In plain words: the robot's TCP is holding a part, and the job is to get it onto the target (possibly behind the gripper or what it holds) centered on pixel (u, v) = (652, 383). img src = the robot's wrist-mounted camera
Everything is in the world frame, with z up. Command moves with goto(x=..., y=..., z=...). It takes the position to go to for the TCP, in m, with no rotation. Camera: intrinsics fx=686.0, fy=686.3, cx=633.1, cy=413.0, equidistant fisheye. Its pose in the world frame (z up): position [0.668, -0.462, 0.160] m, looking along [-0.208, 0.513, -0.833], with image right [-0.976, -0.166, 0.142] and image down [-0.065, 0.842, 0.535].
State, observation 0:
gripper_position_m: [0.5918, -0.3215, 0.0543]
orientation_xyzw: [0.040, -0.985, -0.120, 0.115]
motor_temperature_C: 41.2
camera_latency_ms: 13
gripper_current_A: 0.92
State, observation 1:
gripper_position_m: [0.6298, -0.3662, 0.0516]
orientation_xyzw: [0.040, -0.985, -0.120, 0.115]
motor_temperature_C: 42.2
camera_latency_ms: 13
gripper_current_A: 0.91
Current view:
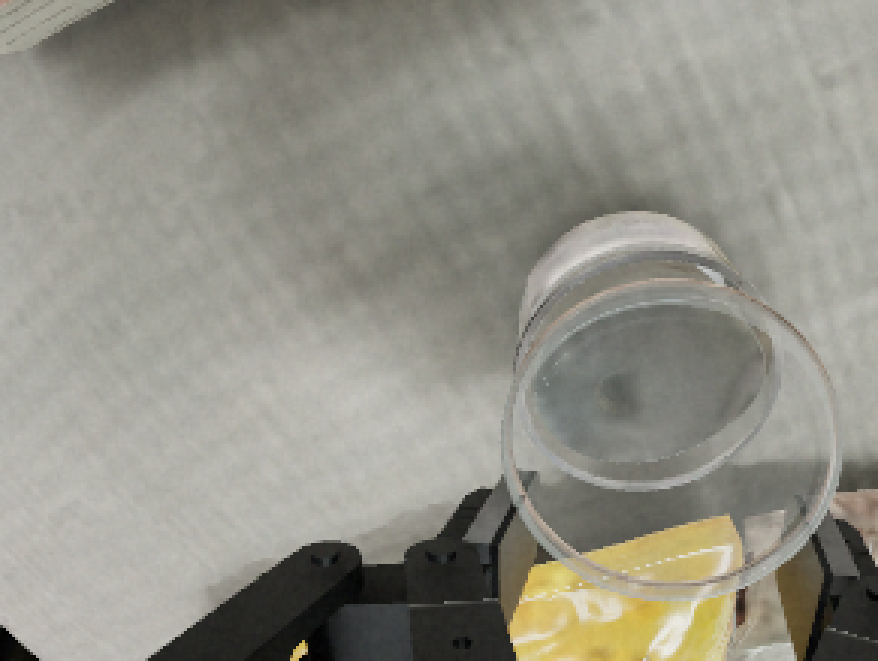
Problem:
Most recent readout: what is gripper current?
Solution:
0.91 A
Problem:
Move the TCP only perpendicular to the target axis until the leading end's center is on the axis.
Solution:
goto(x=0.6299, y=-0.3670, z=0.0516)
